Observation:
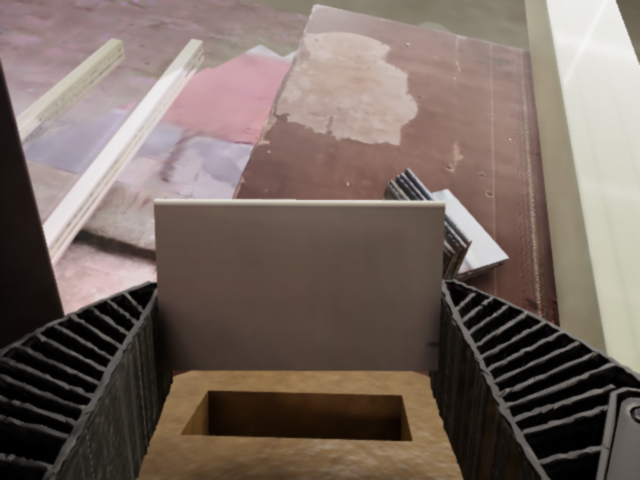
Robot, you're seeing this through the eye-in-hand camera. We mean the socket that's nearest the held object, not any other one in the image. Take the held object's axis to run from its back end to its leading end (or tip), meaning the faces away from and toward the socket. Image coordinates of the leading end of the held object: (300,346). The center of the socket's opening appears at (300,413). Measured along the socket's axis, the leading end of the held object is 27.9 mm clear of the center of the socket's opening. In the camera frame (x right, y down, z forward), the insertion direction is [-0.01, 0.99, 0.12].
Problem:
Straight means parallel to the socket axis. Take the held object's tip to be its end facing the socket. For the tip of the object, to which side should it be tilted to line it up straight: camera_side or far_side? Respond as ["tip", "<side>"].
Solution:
["tip", "camera_side"]

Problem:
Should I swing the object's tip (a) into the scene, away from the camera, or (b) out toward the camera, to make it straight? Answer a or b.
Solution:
b

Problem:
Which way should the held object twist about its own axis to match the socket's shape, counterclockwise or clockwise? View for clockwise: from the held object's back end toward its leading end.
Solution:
Clockwise

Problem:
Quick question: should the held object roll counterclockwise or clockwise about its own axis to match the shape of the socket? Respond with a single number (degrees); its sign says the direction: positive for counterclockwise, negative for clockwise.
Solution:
-3.6

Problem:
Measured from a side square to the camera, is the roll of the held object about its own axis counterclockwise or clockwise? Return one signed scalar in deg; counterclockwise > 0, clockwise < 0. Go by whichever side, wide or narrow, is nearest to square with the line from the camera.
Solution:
-0.8

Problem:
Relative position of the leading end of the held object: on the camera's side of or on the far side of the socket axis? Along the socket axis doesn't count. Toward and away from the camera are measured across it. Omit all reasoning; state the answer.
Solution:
Camera's side
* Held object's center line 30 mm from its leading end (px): (301,218)
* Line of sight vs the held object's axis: 69.6 deg
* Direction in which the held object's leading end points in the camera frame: [-0.01, 0.98, 0.18]
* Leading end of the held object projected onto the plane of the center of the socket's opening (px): (300,461)
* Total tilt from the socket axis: 3.5 deg
